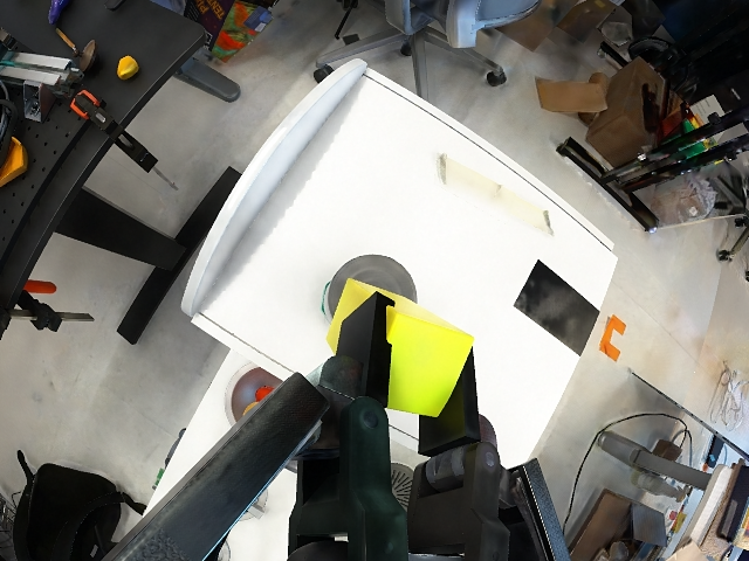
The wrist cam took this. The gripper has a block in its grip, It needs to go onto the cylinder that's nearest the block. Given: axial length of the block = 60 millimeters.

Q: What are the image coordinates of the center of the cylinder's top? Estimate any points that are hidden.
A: (372, 300)
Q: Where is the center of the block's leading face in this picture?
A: (365, 318)
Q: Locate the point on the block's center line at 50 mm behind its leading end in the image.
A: (408, 358)
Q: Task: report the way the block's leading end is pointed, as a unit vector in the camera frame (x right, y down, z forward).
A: [-0.30, -0.18, 0.94]
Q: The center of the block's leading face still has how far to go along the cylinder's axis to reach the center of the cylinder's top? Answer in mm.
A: Can't tell exactly from nearly end-on: probably 4 to 23 mm. A look from the side would settle it.
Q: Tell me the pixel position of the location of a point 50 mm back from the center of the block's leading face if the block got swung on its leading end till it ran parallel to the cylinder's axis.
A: (388, 320)
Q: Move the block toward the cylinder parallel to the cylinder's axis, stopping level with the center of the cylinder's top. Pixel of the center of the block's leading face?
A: (363, 317)
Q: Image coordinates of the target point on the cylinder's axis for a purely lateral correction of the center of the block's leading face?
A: (375, 300)
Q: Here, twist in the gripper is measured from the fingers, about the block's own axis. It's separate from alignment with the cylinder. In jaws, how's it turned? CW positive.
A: -9.7°
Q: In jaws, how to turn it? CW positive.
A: +9.7°
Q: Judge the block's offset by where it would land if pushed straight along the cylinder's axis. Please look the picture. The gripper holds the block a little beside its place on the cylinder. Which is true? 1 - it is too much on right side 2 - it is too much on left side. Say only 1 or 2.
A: 2
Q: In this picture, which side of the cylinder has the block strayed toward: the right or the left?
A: It has strayed toward the left.
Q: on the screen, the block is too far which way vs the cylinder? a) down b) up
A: a
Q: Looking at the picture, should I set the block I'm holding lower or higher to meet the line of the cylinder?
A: higher
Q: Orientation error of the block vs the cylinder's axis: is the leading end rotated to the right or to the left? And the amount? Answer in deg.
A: left, 8.3 degrees
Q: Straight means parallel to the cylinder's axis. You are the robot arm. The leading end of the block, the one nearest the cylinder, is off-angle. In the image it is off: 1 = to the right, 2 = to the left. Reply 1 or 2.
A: 2
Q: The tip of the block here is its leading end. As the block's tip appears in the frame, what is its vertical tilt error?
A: Tip tilted up
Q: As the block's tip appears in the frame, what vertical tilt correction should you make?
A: Tip tilted down
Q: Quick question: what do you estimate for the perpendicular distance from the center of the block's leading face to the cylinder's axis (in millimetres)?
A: 9 mm
